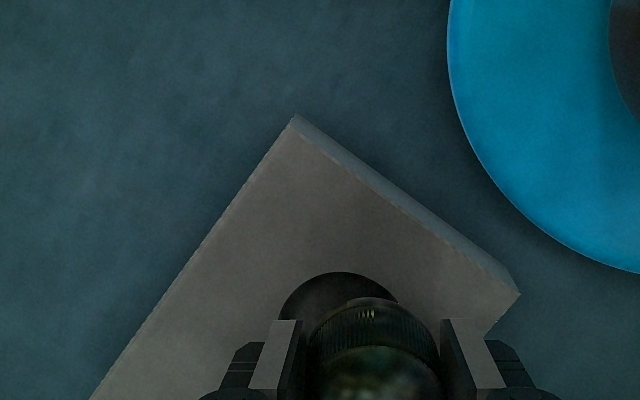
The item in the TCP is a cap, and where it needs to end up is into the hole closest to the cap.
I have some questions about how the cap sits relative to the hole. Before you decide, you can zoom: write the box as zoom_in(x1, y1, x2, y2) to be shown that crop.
zoom_in(200, 90, 510, 400)
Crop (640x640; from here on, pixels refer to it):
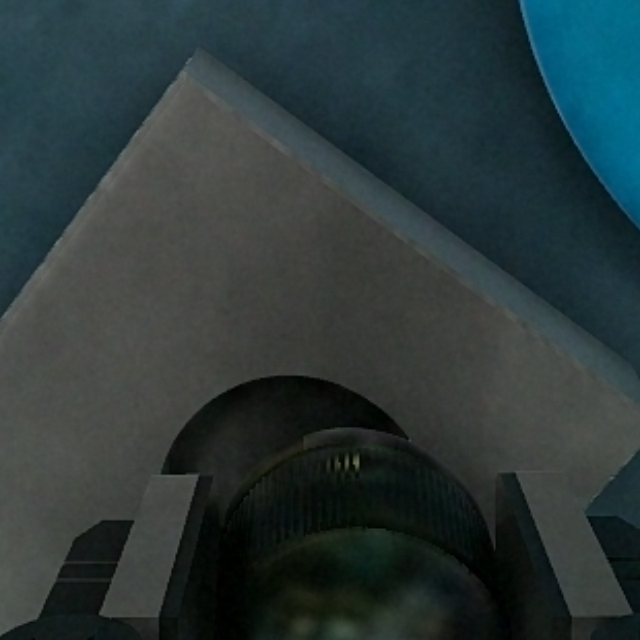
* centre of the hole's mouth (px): (295, 509)
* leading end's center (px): (355, 551)
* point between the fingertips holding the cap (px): (357, 584)
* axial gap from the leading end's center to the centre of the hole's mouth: 10.0 mm
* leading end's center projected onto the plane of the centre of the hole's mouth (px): (354, 510)
